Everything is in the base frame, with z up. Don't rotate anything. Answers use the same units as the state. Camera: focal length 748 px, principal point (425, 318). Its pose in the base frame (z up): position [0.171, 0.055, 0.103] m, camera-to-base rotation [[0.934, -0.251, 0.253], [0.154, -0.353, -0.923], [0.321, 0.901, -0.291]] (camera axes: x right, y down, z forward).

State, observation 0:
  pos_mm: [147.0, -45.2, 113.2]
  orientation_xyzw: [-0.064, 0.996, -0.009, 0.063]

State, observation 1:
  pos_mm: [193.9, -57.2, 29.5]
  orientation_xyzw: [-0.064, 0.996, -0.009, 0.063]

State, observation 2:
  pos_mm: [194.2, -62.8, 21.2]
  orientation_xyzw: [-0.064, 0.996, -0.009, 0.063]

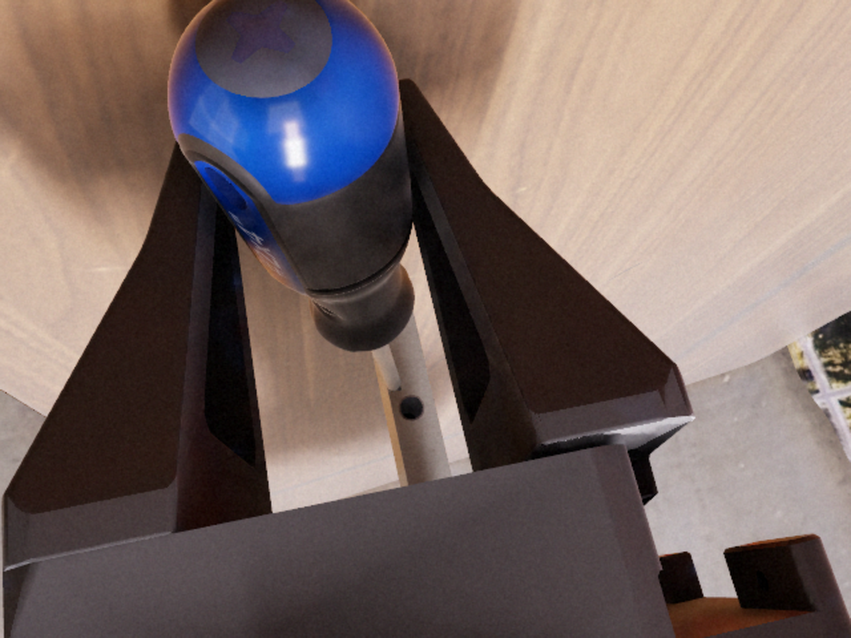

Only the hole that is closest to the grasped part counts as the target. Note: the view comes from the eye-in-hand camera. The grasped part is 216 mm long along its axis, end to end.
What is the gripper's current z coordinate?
21.2 mm
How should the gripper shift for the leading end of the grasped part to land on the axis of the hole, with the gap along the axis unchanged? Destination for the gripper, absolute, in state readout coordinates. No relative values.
[199.2, -62.4, 28.7]
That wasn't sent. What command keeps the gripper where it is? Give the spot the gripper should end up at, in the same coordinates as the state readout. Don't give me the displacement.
[194.2, -62.8, 21.2]
